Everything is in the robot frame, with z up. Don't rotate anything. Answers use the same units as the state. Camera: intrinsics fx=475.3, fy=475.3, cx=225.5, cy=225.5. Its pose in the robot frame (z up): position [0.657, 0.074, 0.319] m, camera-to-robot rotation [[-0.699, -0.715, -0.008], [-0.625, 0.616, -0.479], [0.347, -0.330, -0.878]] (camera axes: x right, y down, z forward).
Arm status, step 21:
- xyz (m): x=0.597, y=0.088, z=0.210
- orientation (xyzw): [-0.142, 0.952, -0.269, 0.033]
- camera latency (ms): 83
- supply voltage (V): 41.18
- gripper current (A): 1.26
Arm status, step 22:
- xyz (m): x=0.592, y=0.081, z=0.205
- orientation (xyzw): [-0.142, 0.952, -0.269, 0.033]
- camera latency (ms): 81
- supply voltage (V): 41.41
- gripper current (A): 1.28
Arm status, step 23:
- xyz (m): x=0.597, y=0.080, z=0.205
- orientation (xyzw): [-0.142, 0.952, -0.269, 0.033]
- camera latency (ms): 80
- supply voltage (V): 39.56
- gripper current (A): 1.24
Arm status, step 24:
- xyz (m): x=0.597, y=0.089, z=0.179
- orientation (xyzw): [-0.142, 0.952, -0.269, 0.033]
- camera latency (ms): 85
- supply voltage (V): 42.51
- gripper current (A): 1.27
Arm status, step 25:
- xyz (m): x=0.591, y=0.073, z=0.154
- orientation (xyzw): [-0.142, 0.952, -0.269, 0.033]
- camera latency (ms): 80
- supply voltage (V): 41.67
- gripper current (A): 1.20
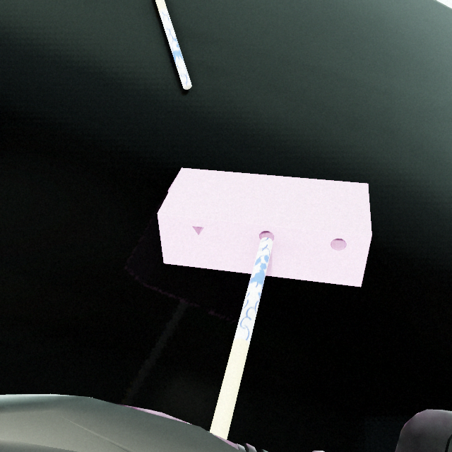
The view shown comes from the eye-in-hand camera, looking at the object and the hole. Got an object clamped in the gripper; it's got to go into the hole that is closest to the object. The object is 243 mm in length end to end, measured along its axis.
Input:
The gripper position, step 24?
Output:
x=0.597, y=0.089, z=0.179
